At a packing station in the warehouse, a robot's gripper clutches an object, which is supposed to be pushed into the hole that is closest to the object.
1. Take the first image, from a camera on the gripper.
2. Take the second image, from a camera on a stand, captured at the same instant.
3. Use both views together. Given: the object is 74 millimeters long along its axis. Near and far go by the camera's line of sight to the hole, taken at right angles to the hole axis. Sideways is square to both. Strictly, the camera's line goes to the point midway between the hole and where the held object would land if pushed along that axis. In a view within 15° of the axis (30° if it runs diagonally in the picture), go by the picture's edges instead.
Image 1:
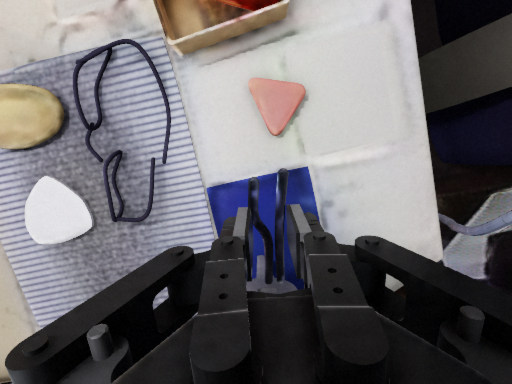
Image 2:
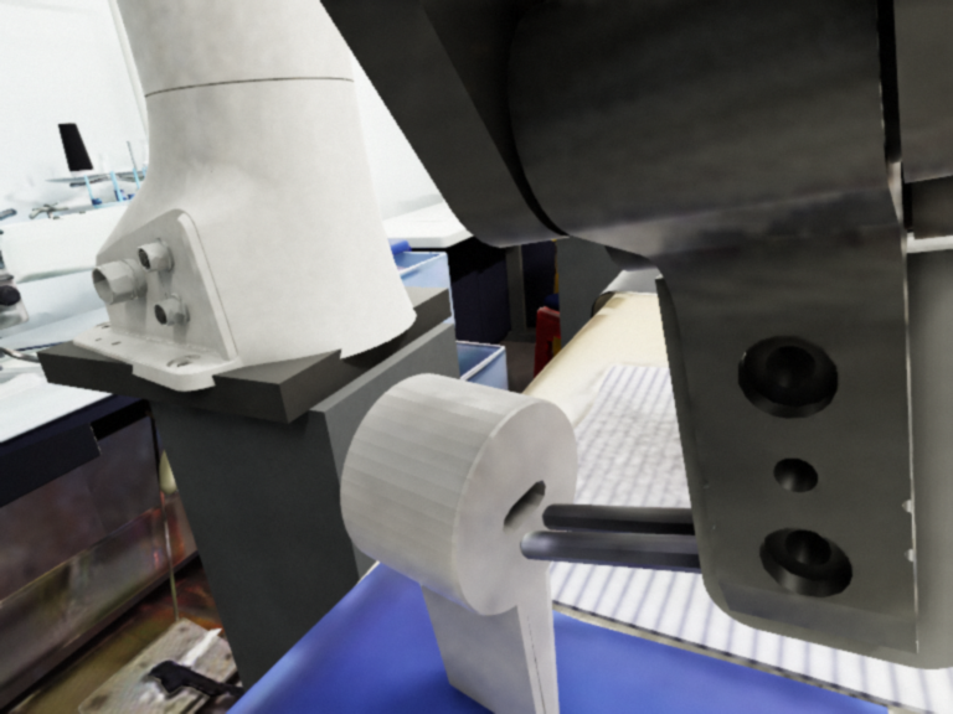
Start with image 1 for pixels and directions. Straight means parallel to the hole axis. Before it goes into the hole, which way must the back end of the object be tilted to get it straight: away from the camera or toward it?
The back end must be tilted 18° away from the camera.

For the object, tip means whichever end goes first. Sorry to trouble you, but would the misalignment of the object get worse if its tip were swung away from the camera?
Yes
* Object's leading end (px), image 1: [274, 283]
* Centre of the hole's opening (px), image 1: [267, 290]
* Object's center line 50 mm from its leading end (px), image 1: [274, 211]
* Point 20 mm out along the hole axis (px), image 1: [267, 258]
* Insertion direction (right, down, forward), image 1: [0.00, 0.99, 0.15]
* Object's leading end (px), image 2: [534, 529]
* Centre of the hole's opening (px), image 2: [525, 507]
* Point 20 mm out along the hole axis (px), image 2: [636, 548]
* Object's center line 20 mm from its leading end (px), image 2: [650, 537]
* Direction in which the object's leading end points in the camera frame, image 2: [-0.73, 0.14, 0.67]
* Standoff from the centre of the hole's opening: 4.7 mm
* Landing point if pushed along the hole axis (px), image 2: [510, 520]
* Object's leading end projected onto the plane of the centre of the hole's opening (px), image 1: [274, 290]

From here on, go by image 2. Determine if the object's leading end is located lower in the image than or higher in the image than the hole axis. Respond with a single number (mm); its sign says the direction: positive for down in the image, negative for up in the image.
2.9

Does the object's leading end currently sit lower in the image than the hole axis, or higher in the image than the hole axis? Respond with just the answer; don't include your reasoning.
Lower
